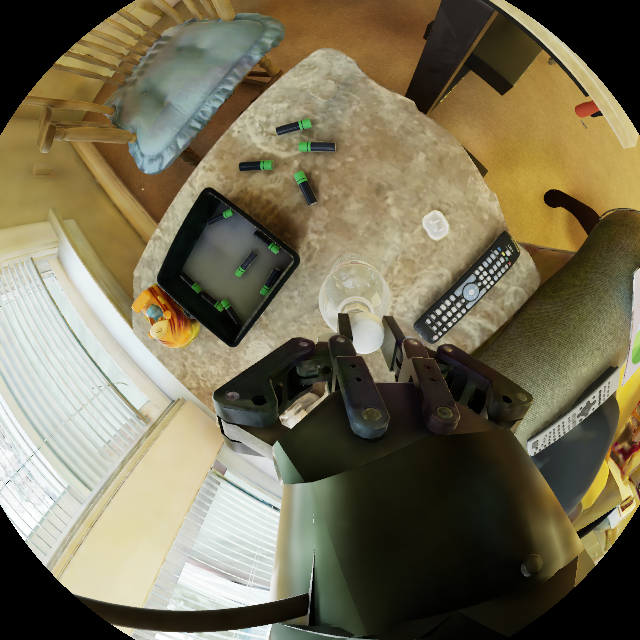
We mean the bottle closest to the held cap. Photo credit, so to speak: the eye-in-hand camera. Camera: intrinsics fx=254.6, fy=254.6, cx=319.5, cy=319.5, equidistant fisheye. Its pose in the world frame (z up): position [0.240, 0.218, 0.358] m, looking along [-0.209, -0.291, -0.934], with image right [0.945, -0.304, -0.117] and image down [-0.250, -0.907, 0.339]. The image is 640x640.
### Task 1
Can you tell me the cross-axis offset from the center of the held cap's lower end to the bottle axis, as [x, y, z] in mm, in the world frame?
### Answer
[-3.7, 5.7, 0.0]

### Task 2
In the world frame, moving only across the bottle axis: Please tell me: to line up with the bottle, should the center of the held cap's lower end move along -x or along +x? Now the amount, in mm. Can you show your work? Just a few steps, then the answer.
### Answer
Move right ≈ -4.7 mm, along [0.98, -0.18, 0.00]
Move to the far side ≈ -4.9 mm, along [-0.18, -0.98, 0.00]
x: -4.7 × 0.98 + -4.9 × -0.18 = -3.7 mm
Answer: -x, 3.7 mm

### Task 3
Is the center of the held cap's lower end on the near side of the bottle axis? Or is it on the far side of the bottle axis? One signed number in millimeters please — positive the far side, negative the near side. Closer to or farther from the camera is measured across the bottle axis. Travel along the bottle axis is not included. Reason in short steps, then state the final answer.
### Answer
Leading end at (363, 330), bottle at (356, 321)
Gap along the axis ≈ 5.2 mm
Pushed straight on, it lands at (363, 327)
Its miss has a component of 6.6 px to the far side
Scale that way ≈ 1.34 px/mm
Offset = 6.6 / 1.34 = 4.9 mm
Answer: 4.9

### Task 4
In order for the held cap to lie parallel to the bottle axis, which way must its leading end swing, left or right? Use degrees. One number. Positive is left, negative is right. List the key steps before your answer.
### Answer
Leading end at (363, 330)
10 mm back along its center line: (365, 336)
If it were straight, that would be at (364, 335)
The difference has a component of 1.3 px right
At about 1.54 px/mm, that's 1.3 / 1.54 = 0.8 mm
Its rear end leans asin(0.8 / 10) = 5° that way, so its leading end points left
Answer: -5

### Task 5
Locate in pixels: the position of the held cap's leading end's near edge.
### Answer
(362, 311)

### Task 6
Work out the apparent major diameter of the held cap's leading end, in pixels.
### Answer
39 px

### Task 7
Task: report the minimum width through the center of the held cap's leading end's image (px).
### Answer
35 px

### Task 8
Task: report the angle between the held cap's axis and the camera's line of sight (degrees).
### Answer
27°

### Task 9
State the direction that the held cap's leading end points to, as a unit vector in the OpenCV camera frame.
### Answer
[0.02, -0.39, 0.92]

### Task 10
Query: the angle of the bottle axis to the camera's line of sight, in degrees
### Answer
20°
